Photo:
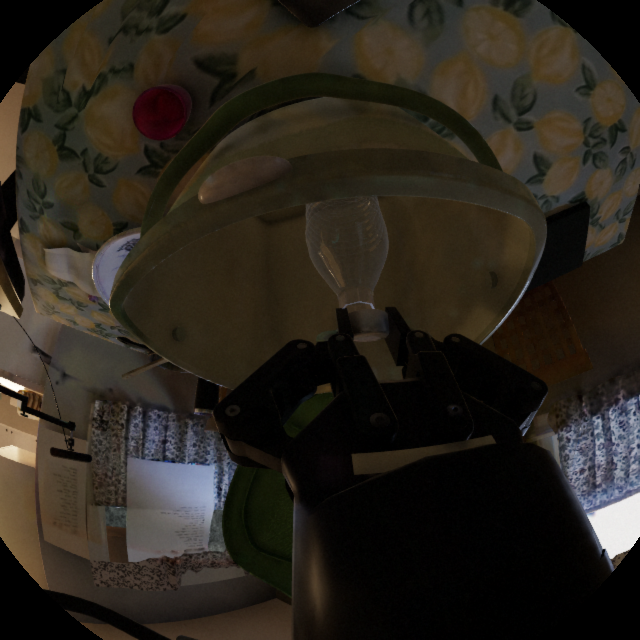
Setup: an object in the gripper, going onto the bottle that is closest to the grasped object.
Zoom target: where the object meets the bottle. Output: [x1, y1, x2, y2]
[300, 260, 400, 360]
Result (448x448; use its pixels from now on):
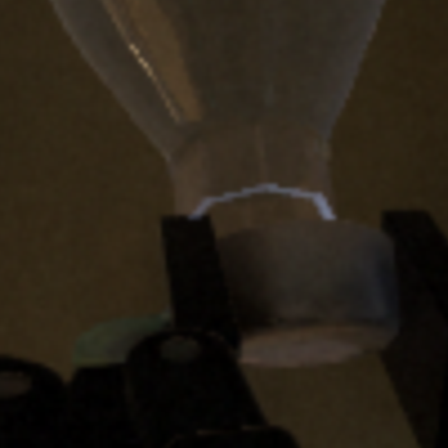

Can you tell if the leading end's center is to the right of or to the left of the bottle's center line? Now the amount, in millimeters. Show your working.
Leading end at (297, 250), bottle at (257, 227)
Gap along the axis ≈ 3.6 mm
Pushed straight on, it lands at (294, 227)
Its miss has a component of 35.9 px to the right
Scale that way ≈ 6.96 px/mm
Offset = 35.9 / 6.96 = 5.2 mm
Answer: Right, 5.2 mm

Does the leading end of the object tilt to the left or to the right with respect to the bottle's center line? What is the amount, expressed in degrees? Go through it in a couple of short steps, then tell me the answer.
Leading end at (297, 250)
10 mm back along its center line: (302, 317)
If it were straight, that would be at (305, 313)
The difference has a component of 3.8 px to the left
At about 7.15 px/mm, that's 3.8 / 7.15 = 0.5 mm
Its back end leans asin(0.5 / 10) = 3° that way, so its leading end points to the right
Answer: Right, 3 degrees

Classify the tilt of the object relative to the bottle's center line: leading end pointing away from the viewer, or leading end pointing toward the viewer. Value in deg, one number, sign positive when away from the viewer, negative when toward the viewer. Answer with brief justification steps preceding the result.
Leading end at (297, 250)
10 mm back along its center line: (302, 317)
If it were straight, that would be at (305, 313)
The difference has a component of 5.1 px away from the viewer
At about 3.01 px/mm, that's 5.1 / 3.01 = 1.7 mm
Its back end leans asin(1.7 / 10) = 10° that way, so its leading end points toward the viewer
Answer: -10

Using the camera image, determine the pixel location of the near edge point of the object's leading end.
(293, 216)

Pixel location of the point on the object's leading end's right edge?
(396, 242)

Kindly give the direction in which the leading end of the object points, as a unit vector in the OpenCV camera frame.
[-0.02, -0.95, 0.30]
